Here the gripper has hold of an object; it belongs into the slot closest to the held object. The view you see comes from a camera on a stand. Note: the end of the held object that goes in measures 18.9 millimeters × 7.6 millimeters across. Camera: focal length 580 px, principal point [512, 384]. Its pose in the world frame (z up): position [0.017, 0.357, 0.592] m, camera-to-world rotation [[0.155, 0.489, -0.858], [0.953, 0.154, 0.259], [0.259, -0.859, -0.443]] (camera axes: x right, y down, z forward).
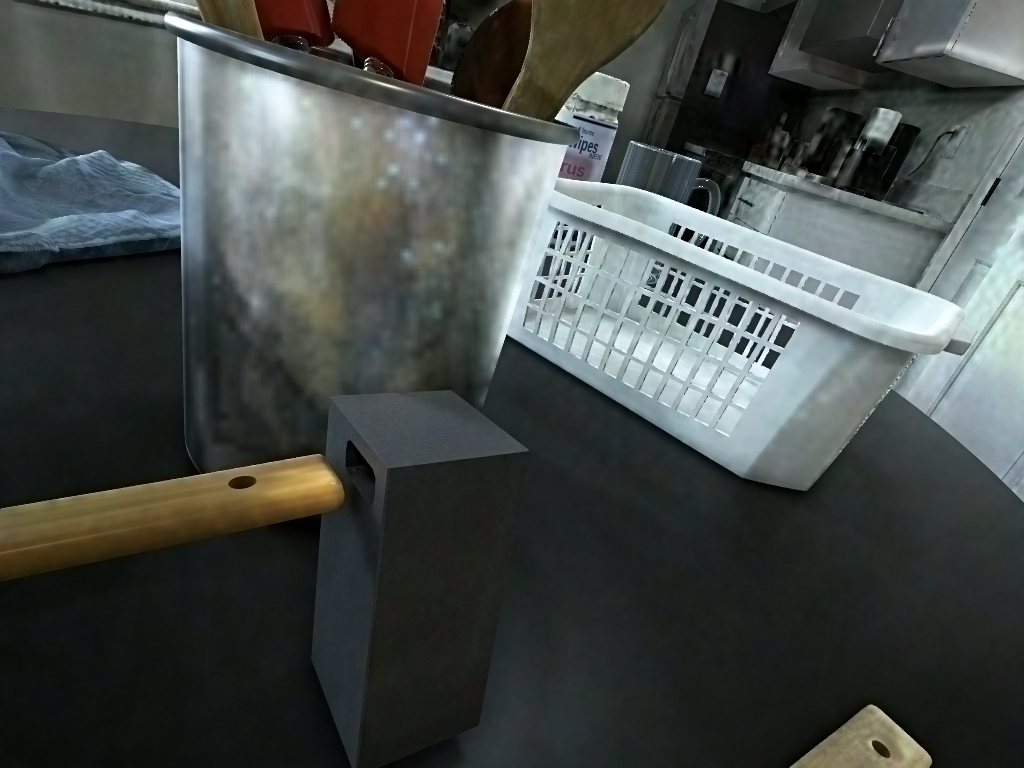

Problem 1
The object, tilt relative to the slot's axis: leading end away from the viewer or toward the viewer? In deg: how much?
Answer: Toward, 2°

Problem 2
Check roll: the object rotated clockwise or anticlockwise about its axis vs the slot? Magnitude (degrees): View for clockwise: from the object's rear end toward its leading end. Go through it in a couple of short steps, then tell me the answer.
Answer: Across its leading end, its midline runs from [334, 491] to [334, 467]
Matched to the slot, that would run from [334, 491] to [335, 467]
So it's rolled about 1° anticlockwise
Answer: Anticlockwise, 1°

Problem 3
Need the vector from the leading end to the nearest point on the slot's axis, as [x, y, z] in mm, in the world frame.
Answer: [4.1, 1.6, 5.0]

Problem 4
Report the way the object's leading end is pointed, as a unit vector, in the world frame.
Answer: [-0.38, 0.92, 0.06]

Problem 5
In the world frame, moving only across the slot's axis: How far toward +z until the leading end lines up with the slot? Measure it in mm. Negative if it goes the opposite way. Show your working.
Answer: Move toward the bottom of the picture ≈ -1.0 mm, along [0.60, 0.24, -0.76]
Move away from the viewer ≈ -6.7 mm, along [-0.71, -0.28, -0.65]
z: -1.0 × -0.76 + -6.7 × -0.65 = 5.1 mm
Answer: 5.1

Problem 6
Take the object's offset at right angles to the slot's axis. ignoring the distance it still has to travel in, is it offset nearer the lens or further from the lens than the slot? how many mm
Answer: further from the lens, 6.7 mm

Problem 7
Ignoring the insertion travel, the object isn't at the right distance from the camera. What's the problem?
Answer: It's too far from the camera.

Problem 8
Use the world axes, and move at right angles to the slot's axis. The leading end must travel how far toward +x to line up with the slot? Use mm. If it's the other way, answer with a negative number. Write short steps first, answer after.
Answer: Move toward the bottom of the picture ≈ -1.0 mm, along [0.60, 0.24, -0.76]
Move away from the viewer ≈ -6.7 mm, along [-0.71, -0.28, -0.65]
x: -1.0 × 0.6 + -6.7 × -0.71 = 4.2 mm
Answer: 4.2

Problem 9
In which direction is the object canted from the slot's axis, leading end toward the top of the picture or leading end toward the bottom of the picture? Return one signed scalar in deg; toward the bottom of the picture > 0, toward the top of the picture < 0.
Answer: -3

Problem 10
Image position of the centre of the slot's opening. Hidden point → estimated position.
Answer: [359, 472]

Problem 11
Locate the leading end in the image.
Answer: [334, 479]

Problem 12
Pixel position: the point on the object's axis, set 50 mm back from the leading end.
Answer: [74, 527]

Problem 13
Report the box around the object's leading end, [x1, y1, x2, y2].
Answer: [323, 453, 347, 506]

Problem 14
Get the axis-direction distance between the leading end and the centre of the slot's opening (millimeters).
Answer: 3.9 mm

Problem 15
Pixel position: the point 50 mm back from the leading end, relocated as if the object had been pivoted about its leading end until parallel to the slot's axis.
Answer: [72, 512]

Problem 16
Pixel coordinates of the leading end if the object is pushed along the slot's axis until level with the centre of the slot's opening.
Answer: [350, 477]
